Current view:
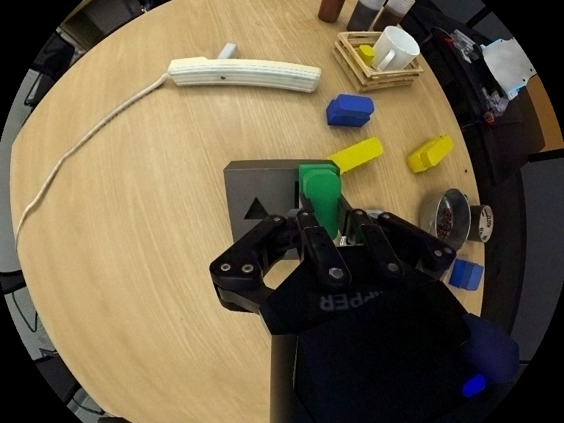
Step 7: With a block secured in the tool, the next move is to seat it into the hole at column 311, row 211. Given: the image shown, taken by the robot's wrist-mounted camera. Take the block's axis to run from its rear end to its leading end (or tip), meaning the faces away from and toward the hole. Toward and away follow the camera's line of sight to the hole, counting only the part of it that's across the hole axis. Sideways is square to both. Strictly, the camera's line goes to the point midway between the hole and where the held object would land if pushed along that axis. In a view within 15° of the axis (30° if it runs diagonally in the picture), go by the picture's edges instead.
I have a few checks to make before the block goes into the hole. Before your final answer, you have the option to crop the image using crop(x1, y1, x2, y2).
crop(230, 110, 400, 280)
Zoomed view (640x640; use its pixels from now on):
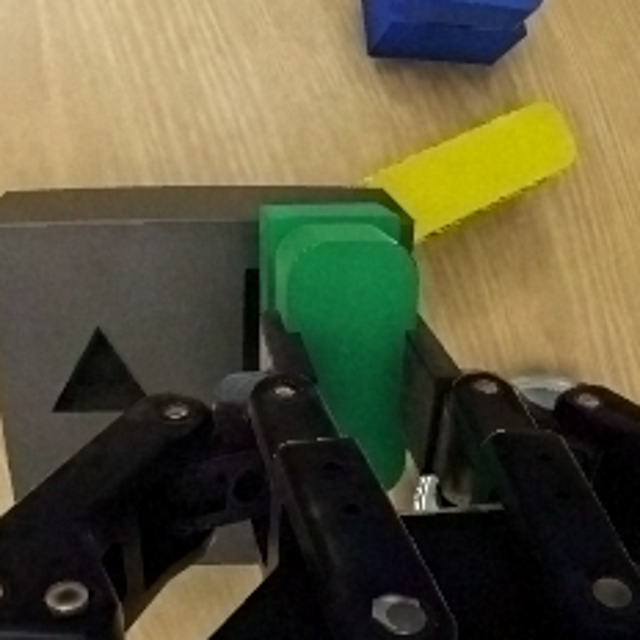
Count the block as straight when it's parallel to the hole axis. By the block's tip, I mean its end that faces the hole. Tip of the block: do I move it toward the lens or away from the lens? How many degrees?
Toward the lens, 5°
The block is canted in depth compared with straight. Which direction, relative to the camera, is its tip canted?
Away from the camera
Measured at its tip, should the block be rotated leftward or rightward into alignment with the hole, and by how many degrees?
Rightward, 2°
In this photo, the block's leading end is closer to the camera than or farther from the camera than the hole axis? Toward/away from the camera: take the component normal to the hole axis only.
closer
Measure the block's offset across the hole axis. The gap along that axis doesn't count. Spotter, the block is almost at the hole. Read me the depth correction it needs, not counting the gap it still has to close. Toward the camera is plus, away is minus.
-18 mm
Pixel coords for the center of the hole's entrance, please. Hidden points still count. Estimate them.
[305, 381]
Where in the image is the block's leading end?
[320, 324]
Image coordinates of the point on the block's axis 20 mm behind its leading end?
[334, 350]
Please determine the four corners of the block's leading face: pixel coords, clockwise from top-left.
[259, 205], [382, 203], [372, 430], [261, 436]
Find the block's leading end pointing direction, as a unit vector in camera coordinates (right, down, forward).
[-0.01, -0.38, 0.93]
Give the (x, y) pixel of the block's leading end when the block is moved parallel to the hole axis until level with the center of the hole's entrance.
[317, 315]
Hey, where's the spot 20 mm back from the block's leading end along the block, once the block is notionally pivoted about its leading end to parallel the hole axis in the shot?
[333, 358]
